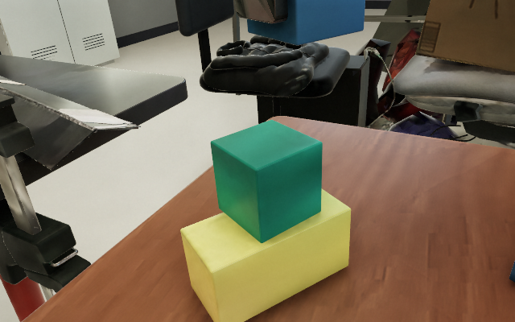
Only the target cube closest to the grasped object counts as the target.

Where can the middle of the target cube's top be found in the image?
(265, 141)
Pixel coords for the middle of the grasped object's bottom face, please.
(303, 32)
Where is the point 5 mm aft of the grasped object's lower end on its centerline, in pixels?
(303, 17)
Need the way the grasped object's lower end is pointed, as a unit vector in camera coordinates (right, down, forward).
[0.07, 0.87, 0.49]
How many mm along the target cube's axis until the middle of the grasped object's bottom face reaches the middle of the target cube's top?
33.1 mm
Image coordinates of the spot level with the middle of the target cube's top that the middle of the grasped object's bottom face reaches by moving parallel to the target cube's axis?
(304, 118)
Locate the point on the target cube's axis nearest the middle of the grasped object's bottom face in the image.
(259, 46)
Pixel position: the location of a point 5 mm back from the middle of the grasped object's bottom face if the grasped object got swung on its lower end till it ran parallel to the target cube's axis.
(303, 17)
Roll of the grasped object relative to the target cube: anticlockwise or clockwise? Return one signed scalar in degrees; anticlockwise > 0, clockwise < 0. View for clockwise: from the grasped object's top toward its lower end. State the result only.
-4.6
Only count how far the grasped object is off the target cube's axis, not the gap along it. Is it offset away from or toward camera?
Away
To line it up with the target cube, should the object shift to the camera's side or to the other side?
the camera's side
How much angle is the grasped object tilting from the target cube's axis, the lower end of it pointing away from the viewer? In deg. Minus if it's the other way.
0.5
